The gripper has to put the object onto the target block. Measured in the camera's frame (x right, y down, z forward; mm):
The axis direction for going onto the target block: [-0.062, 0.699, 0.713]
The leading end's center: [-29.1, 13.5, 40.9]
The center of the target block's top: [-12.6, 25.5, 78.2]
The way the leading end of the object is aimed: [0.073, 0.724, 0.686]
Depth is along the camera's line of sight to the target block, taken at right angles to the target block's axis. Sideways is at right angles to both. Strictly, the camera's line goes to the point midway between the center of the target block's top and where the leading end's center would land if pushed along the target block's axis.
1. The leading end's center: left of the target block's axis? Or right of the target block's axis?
left
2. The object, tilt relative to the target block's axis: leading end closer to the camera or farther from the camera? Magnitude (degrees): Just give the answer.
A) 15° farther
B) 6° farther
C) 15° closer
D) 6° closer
D
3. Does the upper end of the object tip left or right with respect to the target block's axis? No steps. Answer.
left
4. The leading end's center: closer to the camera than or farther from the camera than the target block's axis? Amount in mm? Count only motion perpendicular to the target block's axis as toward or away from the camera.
closer, 5.1 mm
